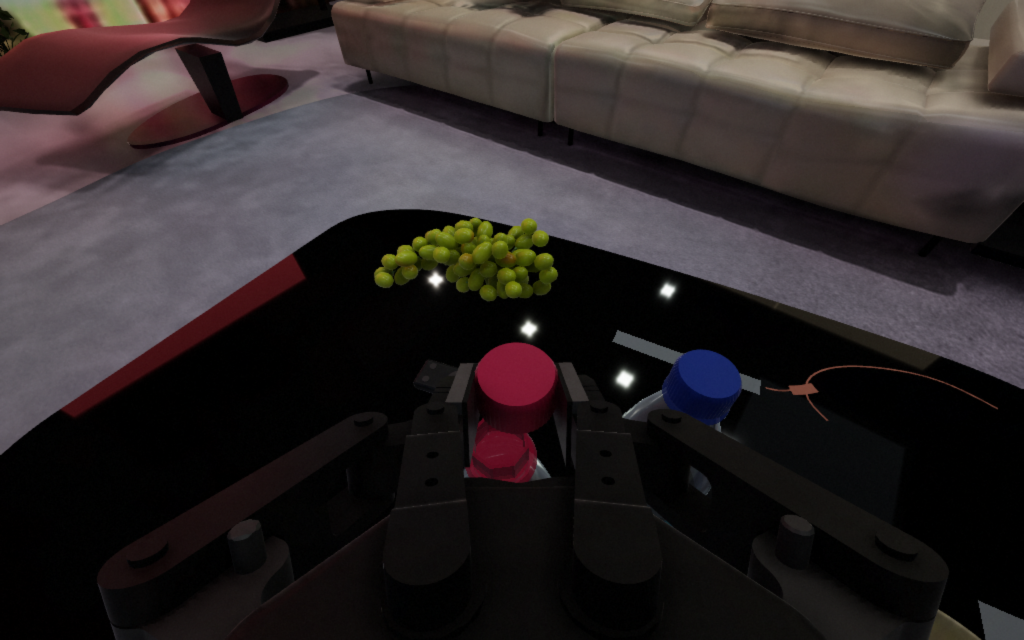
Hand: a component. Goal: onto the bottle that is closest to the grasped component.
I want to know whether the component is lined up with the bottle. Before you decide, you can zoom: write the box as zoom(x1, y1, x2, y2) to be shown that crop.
zoom(440, 330, 620, 510)
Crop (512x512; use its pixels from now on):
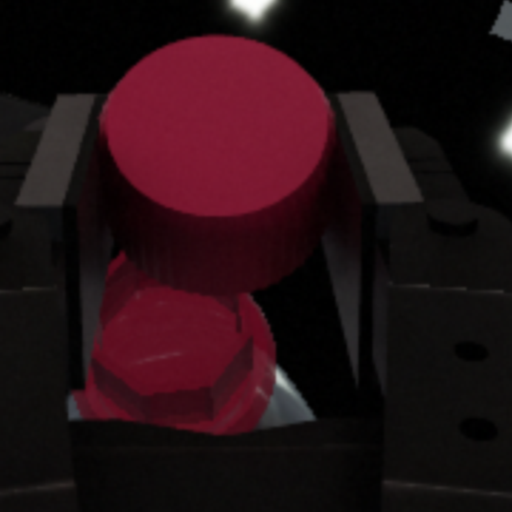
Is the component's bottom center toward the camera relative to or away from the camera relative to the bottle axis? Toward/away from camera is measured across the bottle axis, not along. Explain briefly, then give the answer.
Bottom at (217, 191), bottle at (167, 311)
Gap along the axis ≈ 22.7 mm
Pushed straight on, it lands at (219, 273)
Its miss has a component of 34.9 px away from the camera
Scale that way ≈ 6.38 px/mm
Offset = 34.9 / 6.38 = 5.5 mm
So: Away
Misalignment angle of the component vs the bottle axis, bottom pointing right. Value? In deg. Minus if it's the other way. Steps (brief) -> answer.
Bottom at (217, 191)
10 mm back along its center line: (217, 148)
If it were straight, that would be at (216, 149)
The difference has a component of 0.9 px right
At about 7.93 px/mm, that's 0.9 / 7.93 = 0.1 mm
Its top leans asin(0.1 / 10) = 1° that way, so its bottom points left
So: -1
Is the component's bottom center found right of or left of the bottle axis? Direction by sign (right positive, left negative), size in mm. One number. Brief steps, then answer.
Bottom at (217, 191), bottle at (167, 311)
Gap along the axis ≈ 22.7 mm
Pushed straight on, it lands at (219, 273)
Its miss has a component of 54.3 px right
Scale that way ≈ 6.88 px/mm
Offset = 54.3 / 6.88 = 7.9 mm
So: 7.9
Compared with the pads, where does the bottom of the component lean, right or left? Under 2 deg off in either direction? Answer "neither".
neither
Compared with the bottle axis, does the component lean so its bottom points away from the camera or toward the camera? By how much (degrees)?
1 deg toward
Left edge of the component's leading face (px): (102, 198)
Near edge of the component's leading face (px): (226, 297)
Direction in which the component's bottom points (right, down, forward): [0.01, 0.69, 0.73]
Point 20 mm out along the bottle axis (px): (160, 242)
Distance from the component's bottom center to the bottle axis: 9.6 mm
